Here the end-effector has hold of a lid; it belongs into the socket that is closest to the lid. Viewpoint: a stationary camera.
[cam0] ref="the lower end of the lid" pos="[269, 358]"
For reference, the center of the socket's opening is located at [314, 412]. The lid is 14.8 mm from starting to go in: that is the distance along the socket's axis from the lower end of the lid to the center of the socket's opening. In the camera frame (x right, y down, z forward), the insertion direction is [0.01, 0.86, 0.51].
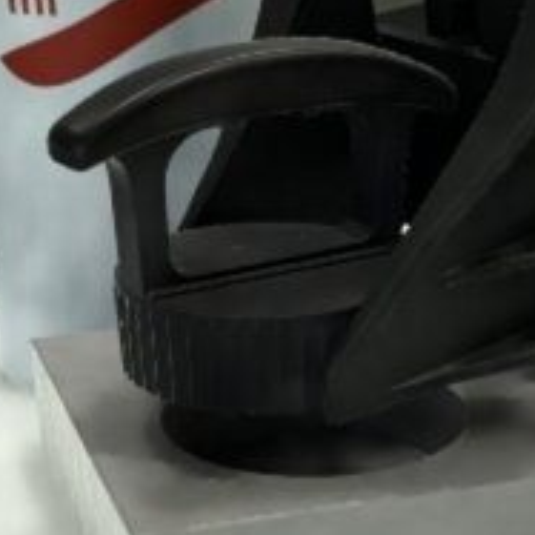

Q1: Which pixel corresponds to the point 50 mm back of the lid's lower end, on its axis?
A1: [262, 138]
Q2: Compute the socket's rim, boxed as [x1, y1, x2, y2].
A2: [160, 359, 468, 476]
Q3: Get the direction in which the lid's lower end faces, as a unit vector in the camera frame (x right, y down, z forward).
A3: [0.00, 0.86, 0.52]
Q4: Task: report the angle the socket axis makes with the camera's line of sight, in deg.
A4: 67.8 degrees
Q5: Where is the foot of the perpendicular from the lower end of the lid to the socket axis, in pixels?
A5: [313, 354]
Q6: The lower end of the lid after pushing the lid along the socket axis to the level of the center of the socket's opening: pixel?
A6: [270, 417]
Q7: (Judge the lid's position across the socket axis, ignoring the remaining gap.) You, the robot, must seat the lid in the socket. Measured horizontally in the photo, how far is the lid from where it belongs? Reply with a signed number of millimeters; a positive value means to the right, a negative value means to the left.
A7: -10 mm
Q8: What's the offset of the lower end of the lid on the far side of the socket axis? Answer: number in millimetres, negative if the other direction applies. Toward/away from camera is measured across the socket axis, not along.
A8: -2
